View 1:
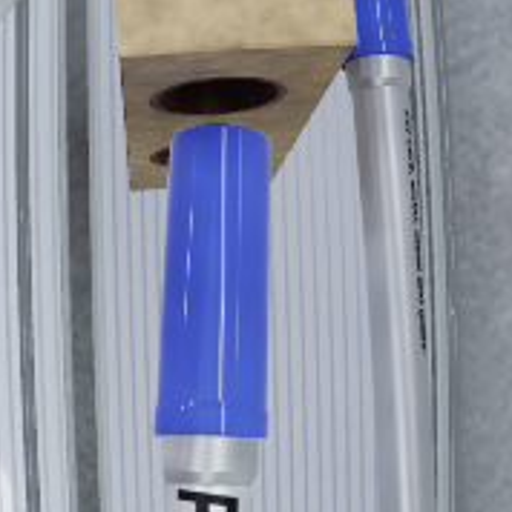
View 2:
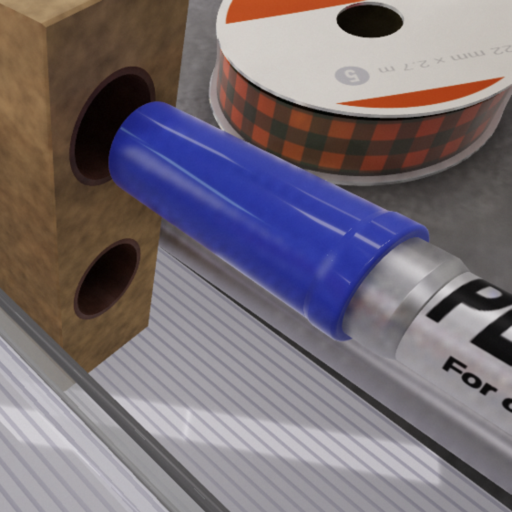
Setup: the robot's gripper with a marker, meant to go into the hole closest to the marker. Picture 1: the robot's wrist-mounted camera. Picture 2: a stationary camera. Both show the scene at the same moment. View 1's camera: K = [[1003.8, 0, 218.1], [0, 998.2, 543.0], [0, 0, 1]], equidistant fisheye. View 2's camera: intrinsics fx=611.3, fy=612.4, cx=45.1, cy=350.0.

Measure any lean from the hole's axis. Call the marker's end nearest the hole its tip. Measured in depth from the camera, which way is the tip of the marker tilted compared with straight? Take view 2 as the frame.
Away from the camera
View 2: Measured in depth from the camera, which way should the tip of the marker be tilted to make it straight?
Toward the camera
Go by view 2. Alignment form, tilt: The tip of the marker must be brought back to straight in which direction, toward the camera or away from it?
The tip must be brought back 9° toward the camera.
